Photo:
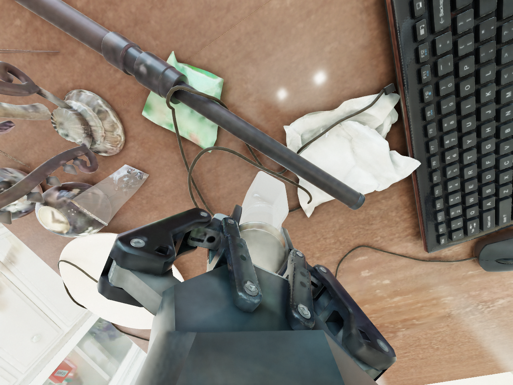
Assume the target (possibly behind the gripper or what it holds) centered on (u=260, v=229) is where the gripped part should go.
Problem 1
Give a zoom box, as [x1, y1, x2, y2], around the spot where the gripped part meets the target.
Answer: [200, 190, 300, 290]
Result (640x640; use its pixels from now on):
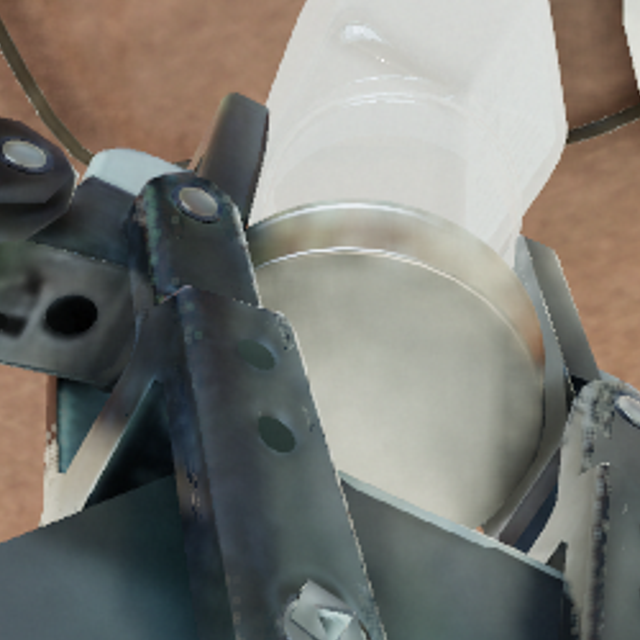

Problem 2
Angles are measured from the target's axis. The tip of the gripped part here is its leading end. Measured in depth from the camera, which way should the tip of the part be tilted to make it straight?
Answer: Toward the camera

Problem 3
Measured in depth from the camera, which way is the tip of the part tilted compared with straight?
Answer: Away from the camera

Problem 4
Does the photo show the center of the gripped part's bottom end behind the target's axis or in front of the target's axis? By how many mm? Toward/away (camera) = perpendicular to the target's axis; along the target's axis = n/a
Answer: behind, 0.2 mm
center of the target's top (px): (385, 250)
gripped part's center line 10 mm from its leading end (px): (353, 412)
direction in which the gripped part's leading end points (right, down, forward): [0.05, -0.35, 0.94]

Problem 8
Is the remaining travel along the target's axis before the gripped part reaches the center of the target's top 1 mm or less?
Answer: no
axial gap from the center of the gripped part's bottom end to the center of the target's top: 23.7 mm
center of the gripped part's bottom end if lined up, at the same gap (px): (376, 358)
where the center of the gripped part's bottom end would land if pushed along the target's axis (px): (370, 250)
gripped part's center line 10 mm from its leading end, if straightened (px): (352, 414)
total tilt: 2.0 deg
